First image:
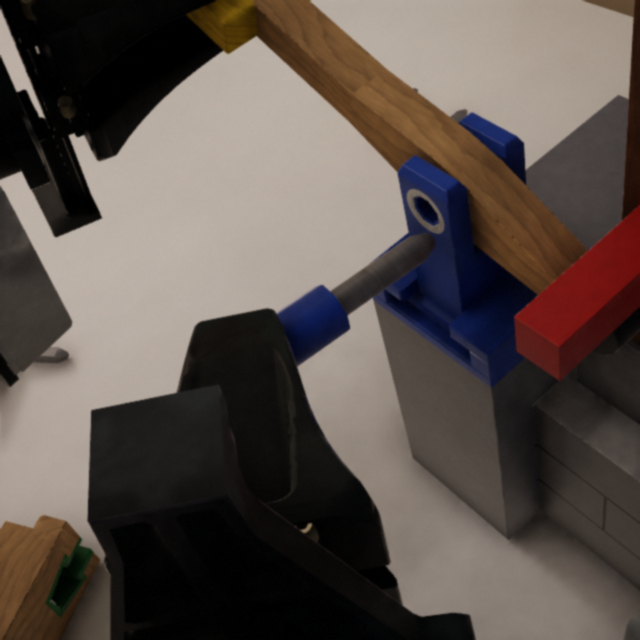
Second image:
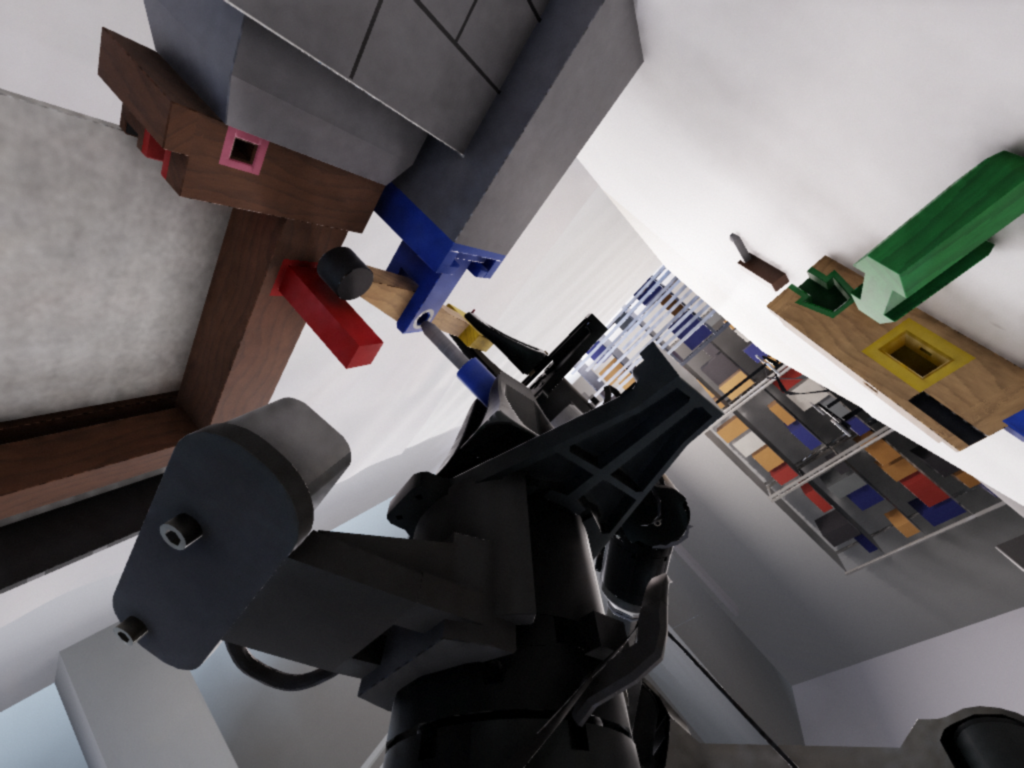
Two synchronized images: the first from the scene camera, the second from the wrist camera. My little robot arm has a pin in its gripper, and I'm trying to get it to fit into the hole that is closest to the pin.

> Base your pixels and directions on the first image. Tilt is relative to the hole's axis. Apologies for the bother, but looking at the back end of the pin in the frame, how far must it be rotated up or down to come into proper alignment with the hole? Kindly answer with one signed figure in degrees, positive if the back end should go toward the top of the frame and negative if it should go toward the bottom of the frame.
-4°
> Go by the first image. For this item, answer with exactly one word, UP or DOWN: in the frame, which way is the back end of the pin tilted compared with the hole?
UP
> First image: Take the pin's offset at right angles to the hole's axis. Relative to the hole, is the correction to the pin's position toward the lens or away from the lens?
Away from the lens
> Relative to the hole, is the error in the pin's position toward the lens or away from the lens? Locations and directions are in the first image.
Toward the lens
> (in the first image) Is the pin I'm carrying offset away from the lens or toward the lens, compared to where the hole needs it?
It's offset toward the lens.
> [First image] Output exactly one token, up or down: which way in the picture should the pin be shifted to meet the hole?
up
